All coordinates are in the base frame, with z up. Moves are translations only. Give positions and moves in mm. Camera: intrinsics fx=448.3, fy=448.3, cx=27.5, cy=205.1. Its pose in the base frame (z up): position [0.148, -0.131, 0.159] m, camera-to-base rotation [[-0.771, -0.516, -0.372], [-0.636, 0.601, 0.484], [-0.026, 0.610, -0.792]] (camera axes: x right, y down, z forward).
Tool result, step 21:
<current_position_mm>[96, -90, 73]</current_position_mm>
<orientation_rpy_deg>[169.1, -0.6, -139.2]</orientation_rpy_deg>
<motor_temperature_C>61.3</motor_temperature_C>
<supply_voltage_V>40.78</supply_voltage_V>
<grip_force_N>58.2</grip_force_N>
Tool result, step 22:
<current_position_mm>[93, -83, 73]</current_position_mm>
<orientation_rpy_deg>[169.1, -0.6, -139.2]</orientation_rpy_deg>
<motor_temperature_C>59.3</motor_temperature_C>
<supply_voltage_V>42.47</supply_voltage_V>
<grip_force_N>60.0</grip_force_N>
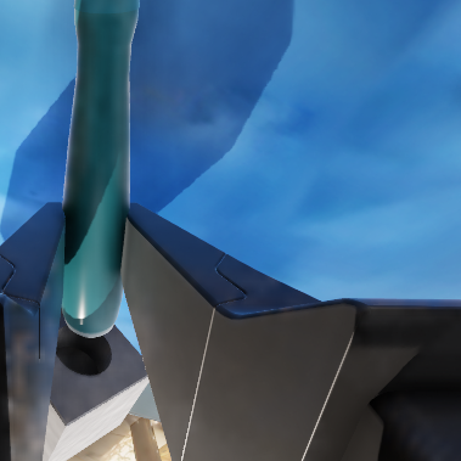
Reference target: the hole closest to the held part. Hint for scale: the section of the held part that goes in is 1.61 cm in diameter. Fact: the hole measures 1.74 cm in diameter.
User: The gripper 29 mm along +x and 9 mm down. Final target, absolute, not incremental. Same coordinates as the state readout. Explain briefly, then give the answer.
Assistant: Now at [93, -83, 73]
Move by [29, 0, -9]
x: 93 + 29 = 122
y: -83 + 0 = -83
z: 73 - 9 = 64
Final answer: [122, -83, 64]
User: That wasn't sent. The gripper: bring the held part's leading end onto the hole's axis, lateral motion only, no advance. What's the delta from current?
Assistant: [-1, -1, 0]
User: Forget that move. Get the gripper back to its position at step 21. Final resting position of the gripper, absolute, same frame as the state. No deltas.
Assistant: [96, -90, 73]
